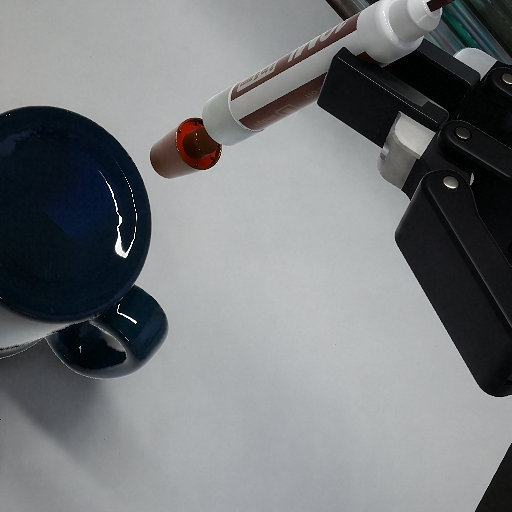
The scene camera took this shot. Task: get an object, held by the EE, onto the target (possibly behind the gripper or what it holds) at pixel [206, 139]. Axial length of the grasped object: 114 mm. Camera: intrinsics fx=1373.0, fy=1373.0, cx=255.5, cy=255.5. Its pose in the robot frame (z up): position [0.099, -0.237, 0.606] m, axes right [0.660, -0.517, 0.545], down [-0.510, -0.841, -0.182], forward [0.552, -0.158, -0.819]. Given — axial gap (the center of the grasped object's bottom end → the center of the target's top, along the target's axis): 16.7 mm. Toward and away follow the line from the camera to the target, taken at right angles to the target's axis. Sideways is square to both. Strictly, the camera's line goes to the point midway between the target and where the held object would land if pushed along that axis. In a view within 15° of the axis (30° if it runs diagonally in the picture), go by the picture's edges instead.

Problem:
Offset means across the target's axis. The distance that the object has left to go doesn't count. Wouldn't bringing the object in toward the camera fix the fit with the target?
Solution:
No
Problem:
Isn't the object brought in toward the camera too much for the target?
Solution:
Yes
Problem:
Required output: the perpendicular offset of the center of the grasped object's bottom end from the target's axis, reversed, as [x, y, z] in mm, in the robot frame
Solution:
[1.6, -3.3, 0.0]
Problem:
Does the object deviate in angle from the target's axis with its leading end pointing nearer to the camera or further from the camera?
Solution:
Nearer
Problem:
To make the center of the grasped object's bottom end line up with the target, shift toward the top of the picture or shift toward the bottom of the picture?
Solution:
Down
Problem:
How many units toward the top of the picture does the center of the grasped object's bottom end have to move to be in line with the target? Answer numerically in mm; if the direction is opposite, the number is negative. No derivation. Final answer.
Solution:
-3.1
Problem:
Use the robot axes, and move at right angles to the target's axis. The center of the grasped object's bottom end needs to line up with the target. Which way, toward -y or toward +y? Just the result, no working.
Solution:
-y
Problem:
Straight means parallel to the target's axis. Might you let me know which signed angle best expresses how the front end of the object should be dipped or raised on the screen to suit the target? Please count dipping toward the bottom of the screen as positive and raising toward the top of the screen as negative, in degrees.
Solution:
-2°
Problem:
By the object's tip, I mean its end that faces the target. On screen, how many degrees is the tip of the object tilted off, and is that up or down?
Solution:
2°, down
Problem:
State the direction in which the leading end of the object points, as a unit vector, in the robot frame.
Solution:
[-0.06, -0.02, -1.00]
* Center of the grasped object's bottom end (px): (223, 121)
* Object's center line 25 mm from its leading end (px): (267, 97)
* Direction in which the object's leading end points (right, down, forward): [-0.57, 0.23, 0.79]
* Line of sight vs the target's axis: 35°
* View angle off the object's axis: 39°
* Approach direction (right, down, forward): [-0.54, 0.18, 0.82]
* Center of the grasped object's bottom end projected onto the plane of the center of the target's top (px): (198, 133)
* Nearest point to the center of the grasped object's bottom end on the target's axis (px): (232, 127)
